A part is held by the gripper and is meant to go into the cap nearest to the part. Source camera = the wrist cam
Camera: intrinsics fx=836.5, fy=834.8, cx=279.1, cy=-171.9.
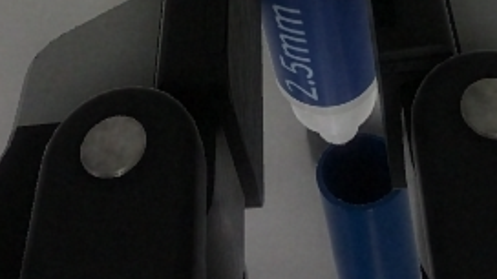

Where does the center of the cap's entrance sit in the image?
(360, 169)

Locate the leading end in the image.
(340, 140)

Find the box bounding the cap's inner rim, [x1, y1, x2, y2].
[322, 137, 399, 203]

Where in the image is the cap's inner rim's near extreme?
(367, 203)

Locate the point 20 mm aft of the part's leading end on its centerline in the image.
(330, 80)

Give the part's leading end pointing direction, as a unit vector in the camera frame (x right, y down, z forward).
[0.13, 0.71, 0.69]

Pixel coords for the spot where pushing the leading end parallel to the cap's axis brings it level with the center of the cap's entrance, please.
(350, 189)

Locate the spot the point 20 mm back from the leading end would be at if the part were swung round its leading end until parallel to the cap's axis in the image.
(324, 53)

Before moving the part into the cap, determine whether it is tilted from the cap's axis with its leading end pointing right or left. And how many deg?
0.7° left

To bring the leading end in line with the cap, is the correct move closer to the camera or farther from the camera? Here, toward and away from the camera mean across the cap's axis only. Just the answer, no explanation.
farther

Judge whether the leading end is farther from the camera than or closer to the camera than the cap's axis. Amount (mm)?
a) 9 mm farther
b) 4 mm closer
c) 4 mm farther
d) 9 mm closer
b

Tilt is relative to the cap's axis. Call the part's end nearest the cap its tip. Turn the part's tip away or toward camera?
toward

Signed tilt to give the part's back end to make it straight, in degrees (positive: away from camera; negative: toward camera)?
+14.1°
